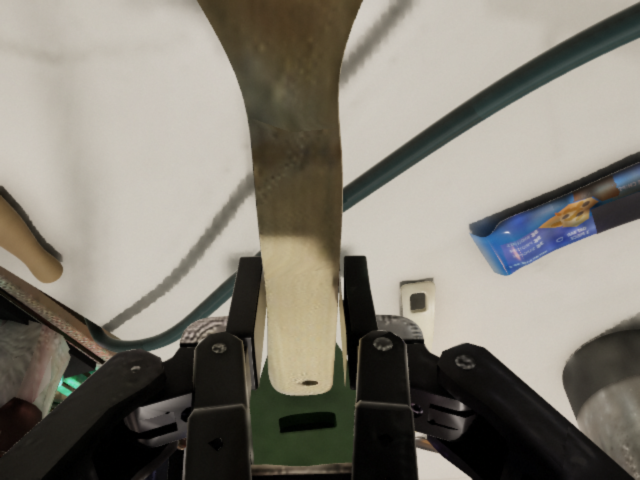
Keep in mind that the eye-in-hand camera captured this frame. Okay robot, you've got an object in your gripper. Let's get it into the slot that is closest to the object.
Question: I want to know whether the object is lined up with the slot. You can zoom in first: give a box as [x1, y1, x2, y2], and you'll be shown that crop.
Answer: [180, 220, 430, 470]
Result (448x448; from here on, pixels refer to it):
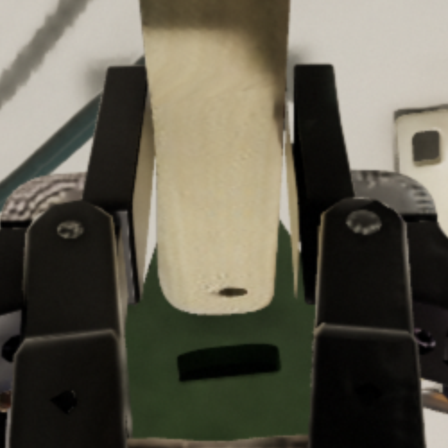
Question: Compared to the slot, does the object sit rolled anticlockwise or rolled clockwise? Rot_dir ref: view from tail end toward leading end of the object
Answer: Clockwise
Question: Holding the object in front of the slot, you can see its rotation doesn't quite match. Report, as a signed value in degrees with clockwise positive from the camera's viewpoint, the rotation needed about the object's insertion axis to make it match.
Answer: -5 degrees
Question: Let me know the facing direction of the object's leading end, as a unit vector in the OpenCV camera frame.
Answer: [-0.01, 0.56, 0.83]
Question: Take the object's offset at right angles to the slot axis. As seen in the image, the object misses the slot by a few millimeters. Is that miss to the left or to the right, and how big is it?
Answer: To the left, 2.0 mm
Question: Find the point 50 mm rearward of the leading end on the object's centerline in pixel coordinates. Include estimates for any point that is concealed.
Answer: (216, 231)
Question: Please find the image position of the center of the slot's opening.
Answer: (228, 360)
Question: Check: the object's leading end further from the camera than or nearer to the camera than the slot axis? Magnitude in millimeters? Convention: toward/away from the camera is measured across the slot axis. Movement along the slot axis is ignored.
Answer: Further, 2.5 mm
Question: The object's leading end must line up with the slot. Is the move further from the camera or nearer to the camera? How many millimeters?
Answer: Nearer, 2.5 mm
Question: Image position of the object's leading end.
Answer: (220, 304)
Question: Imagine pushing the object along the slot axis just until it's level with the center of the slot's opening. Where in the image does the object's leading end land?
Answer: (221, 352)
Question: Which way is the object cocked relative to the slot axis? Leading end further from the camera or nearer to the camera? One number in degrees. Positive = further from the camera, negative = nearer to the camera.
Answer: 7
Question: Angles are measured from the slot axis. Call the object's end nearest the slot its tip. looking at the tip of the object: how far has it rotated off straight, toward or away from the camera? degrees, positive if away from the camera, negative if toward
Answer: +7°
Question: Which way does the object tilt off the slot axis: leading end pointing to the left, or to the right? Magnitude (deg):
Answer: Right, 1°
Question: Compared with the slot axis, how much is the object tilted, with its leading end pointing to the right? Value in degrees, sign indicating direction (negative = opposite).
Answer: 1
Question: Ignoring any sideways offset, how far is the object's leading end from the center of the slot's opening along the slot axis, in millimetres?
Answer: 31.7 mm
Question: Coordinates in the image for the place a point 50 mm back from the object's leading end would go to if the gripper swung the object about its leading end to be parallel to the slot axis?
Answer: (217, 206)
